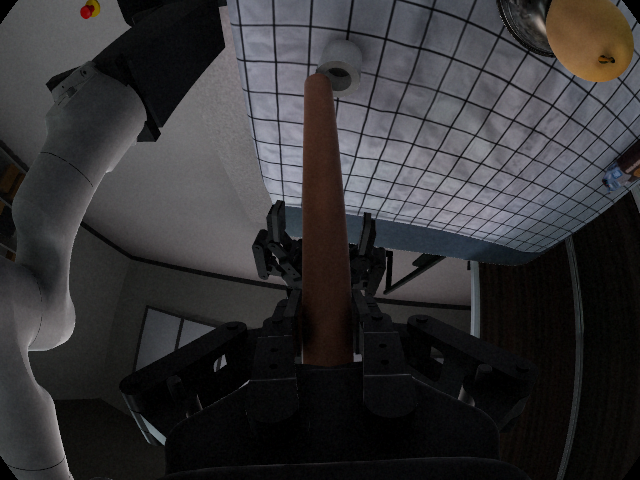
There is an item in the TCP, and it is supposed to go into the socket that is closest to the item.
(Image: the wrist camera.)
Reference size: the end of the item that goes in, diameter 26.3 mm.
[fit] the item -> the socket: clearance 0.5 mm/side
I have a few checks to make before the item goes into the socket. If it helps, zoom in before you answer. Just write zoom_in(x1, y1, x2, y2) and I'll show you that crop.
zoom_in(260, 60, 380, 180)
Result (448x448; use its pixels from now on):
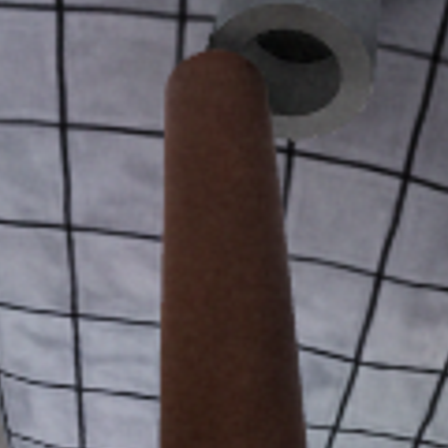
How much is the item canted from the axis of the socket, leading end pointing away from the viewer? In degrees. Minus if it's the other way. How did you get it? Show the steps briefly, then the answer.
If it were straight, the item would be seen about 33° from end-on
It's seen about 31° from end-on
Its tail end leans 33 - 31 = 2° toward the viewer, so its leading end points away from the viewer
=> 2
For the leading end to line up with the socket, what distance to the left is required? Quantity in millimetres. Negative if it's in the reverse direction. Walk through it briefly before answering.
Leading end at [215, 89], socket at [287, 73]
Gap along the axis ≈ 2.7 mm
Pushed straight in, it lands at [217, 83]
Its miss has a component of 65.5 px to the left
Scale that way ≈ 3.94 px/mm
Offset = 65.5 / 3.94 = 16.6 mm
=> -16.6
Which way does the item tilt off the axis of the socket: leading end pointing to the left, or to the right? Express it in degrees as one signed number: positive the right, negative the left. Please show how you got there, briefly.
Leading end at [215, 89]
50 mm back along its center line: [220, 202]
If it were straight, that would be at [181, 205]
The difference has a component of 37.3 px to the right
At about 4.54 px/mm, that's 37.3 / 4.54 = 8.2 mm
Its tail end leans asin(8.2 / 50) = 9° that way, so its leading end points to the left
=> -9
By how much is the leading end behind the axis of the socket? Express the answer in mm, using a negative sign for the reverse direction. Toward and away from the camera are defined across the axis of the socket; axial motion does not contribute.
8.2
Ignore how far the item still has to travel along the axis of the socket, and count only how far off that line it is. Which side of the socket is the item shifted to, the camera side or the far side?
The far side, 8.2 mm.
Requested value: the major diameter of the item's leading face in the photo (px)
100 px
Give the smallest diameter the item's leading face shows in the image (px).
81 px
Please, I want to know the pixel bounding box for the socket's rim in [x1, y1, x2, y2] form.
[234, 28, 341, 116]
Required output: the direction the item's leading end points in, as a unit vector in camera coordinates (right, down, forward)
[-0.02, -0.90, 0.43]
